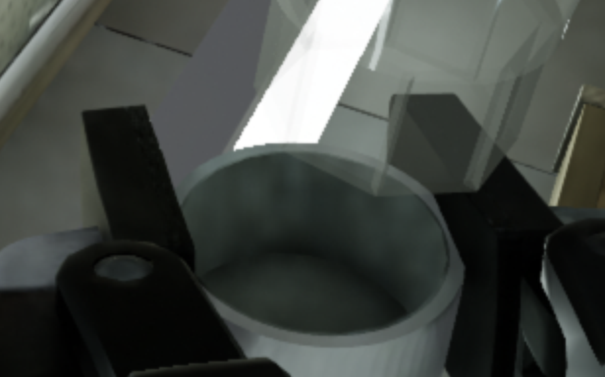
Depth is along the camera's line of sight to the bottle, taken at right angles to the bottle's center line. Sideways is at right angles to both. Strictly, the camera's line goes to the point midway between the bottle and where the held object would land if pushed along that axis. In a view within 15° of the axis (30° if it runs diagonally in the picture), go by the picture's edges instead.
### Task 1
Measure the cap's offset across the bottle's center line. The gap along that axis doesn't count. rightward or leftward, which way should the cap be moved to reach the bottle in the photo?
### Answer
rightward
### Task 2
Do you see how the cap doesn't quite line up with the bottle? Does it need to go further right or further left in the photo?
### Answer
It needs to go further right.
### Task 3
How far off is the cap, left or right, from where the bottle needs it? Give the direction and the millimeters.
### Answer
3.6 mm left
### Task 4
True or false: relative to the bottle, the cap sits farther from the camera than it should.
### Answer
False
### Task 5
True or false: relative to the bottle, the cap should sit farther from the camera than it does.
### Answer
True
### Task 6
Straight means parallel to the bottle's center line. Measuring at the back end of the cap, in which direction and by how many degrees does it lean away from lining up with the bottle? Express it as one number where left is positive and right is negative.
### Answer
-5°
